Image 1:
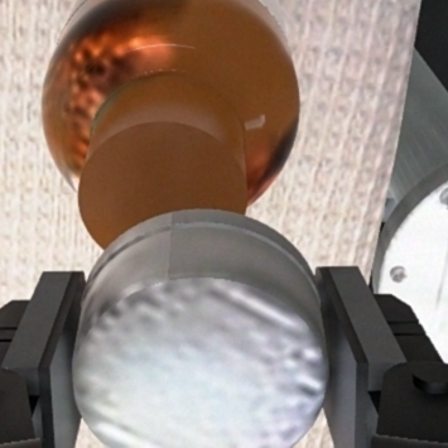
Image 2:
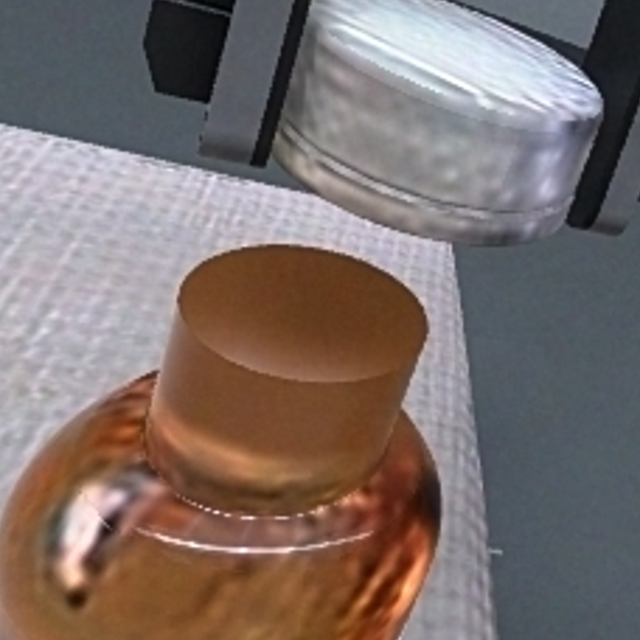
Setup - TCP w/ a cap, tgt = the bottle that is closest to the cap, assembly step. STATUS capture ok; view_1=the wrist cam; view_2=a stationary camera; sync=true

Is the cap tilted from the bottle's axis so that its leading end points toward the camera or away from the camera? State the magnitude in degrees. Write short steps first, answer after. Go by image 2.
If it were straight, the cap would be seen about 64° from end-on
It's seen about 65° from end-on
Its back end leans 65 - 64 = 1° away from the camera, so its leading end points toward the camera
So: 1° toward
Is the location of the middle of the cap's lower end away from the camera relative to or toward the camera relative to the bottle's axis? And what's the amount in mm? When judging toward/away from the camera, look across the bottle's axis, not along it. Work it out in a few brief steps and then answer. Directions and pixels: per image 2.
Image 2: leading end at [427, 166], bottle at [313, 307]
Image 1: leading end at [200, 312], bottle at [162, 199]
Let g be the gap along the axis, d the offset away from image 2's camera, and s the offset to the right in image 2
s ≈ 7.8 mm
In image 2 it looks 22.4 mm out along the axis: 0.81 g + 0.58 d - 0.02 s = 22.4
In image 1 it looks 19.2 mm out along the axis: 0.47 g - 0.87 d + 0.14 s = 19.2
Solving: g = 30.8 mm, d = -4.2 mm
So: 4.2 mm toward
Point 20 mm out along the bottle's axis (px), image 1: [161, 252]
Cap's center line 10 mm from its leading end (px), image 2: [450, 105]
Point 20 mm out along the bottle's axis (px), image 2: [352, 199]
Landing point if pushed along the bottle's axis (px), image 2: [362, 335]
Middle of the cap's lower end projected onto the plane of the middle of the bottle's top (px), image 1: [196, 223]
